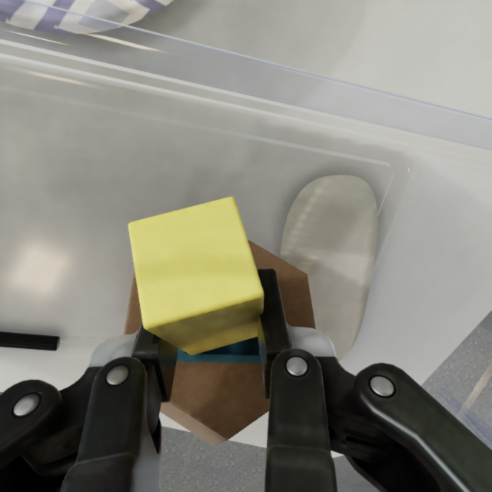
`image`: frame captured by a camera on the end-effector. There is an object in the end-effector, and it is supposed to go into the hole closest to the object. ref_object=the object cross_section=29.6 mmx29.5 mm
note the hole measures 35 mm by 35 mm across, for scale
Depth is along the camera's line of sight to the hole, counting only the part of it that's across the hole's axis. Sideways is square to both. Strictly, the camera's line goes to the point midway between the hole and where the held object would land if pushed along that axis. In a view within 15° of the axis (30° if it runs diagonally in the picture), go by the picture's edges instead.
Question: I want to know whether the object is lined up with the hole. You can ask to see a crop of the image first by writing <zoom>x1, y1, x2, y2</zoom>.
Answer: <zoom>100, 130, 350, 380</zoom>
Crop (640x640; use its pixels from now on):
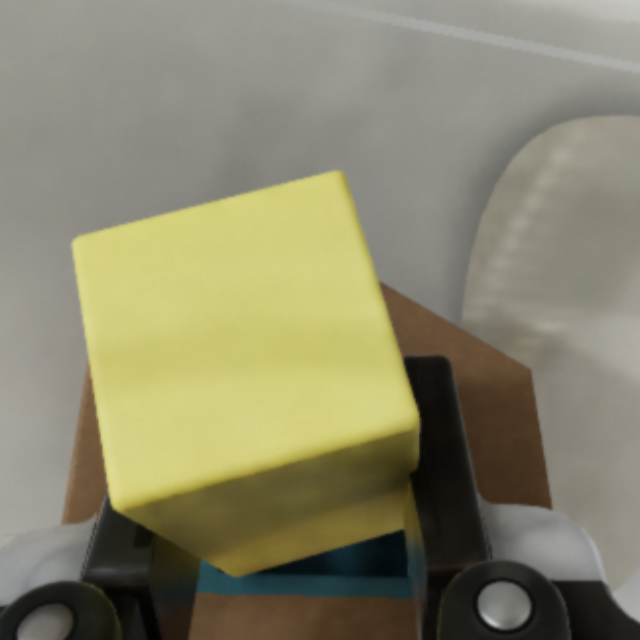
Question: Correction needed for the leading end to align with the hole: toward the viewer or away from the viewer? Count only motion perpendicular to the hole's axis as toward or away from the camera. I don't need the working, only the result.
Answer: away
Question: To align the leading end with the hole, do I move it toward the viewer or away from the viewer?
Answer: away
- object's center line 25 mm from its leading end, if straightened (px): (334, 392)
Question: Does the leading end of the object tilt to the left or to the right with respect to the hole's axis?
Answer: right
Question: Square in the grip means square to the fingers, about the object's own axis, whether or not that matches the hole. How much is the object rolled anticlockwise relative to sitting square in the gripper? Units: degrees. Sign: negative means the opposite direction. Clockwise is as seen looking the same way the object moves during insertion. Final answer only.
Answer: 12.7
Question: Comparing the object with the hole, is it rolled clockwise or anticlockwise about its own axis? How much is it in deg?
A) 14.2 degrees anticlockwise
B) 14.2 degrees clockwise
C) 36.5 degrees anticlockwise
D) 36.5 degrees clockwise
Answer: A
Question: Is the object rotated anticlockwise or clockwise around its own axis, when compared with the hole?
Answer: anticlockwise
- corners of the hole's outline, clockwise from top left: (227, 373), (417, 388), (431, 578), (215, 572)
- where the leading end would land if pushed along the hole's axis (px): (295, 478)
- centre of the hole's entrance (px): (325, 472)
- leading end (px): (303, 461)
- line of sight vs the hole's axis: 24.5 degrees
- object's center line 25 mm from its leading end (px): (282, 420)
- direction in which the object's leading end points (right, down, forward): [0.04, 0.40, 0.92]
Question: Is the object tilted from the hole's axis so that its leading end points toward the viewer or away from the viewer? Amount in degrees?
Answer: 15.6 degrees away
